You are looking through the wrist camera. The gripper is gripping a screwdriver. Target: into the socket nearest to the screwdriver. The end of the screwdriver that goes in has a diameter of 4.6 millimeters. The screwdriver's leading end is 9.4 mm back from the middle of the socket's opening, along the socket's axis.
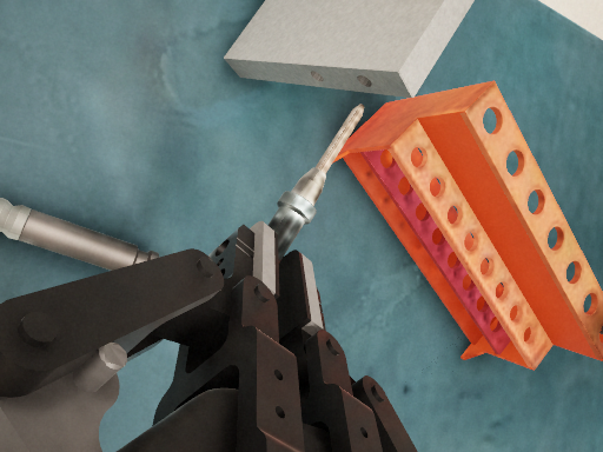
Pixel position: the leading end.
(361, 105)
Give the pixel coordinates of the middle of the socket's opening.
(364, 81)
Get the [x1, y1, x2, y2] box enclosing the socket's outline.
[357, 75, 371, 86]
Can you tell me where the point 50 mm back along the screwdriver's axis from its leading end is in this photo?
(297, 207)
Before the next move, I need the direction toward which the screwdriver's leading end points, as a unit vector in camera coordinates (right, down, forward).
[0.51, -0.81, 0.30]
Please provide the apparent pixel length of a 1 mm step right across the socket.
2.5
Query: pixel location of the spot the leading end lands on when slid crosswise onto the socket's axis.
(352, 99)
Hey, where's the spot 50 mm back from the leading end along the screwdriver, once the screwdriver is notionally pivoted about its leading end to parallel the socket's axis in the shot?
(294, 210)
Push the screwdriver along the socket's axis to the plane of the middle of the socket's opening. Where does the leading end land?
(373, 87)
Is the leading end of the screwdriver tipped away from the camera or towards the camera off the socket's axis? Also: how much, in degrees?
away, 7°
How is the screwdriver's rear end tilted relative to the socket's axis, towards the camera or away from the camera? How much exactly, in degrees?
towards, 7°
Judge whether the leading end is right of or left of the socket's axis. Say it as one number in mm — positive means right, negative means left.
4
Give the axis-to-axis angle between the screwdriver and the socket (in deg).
7°
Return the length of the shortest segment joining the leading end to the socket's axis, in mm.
4 mm
